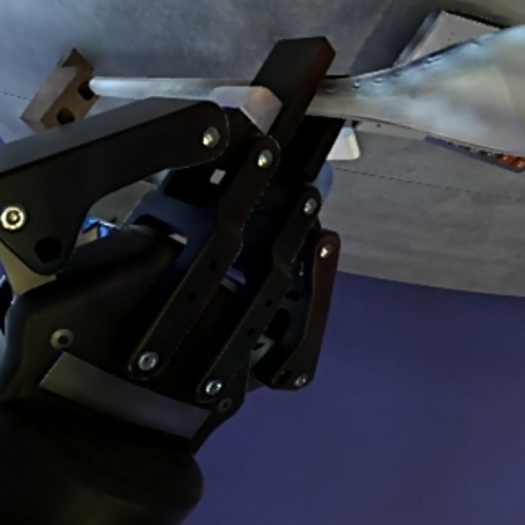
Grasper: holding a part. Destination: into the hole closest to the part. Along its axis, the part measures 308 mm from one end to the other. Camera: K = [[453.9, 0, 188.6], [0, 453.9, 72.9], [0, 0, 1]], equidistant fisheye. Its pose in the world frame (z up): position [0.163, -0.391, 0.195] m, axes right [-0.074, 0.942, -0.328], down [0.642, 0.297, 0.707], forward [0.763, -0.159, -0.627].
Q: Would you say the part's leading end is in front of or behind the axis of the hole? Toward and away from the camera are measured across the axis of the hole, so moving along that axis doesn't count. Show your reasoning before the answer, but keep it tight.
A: Leading end at (96, 86), hole at (86, 90)
Gap along the axis ≈ 21.8 mm
Pushed straight in, it lands at (80, 86)
Its miss has a component of 6.6 px toward the viewer
Scale that way ≈ 1.3 px/mm
Offset = 6.6 / 1.3 = 5.1 mm
Answer: In front

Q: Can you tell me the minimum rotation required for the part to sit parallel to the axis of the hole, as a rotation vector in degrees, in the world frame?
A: [-5, -3, -5]

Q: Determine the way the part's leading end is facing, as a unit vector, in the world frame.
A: [0.68, -0.66, -0.31]

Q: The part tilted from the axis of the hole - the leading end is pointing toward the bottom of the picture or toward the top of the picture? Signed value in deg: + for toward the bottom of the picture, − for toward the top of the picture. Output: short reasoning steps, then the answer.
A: Leading end at (96, 86)
50 mm back along its center line: (134, 86)
If it were straight, that would be at (145, 84)
The difference has a component of 1.2 px toward the bottom of the picture
At about 1.89 px/mm, that's 1.2 / 1.89 = 0.6 mm
Its tail end leans asin(0.6 / 50) = 1° that way, so its leading end points toward the top of the picture
Answer: -1

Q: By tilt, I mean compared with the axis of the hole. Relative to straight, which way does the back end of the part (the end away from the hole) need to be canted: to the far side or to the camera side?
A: Far side
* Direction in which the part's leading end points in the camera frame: [-0.57, 0.02, 0.82]
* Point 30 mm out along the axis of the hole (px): (110, 90)
